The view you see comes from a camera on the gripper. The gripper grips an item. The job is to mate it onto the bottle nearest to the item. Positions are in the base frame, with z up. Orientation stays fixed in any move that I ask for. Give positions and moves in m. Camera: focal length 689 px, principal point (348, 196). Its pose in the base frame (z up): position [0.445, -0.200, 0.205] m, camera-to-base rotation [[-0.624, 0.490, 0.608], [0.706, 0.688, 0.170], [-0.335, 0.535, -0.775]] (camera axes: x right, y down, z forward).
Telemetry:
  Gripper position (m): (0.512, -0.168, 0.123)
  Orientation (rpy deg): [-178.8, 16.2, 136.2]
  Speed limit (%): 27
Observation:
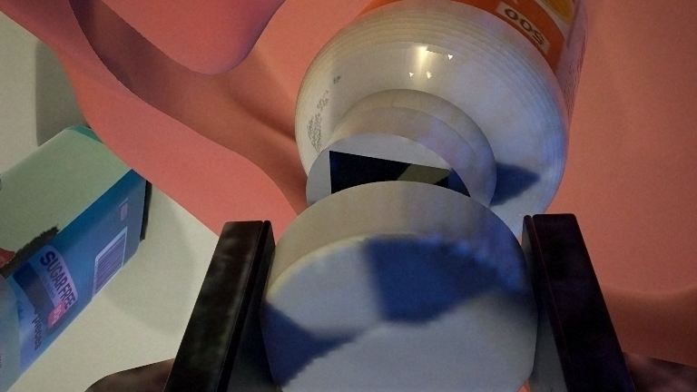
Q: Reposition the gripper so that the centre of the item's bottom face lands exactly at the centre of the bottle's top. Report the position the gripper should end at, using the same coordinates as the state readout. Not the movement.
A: (0.516, -0.174, 0.105)
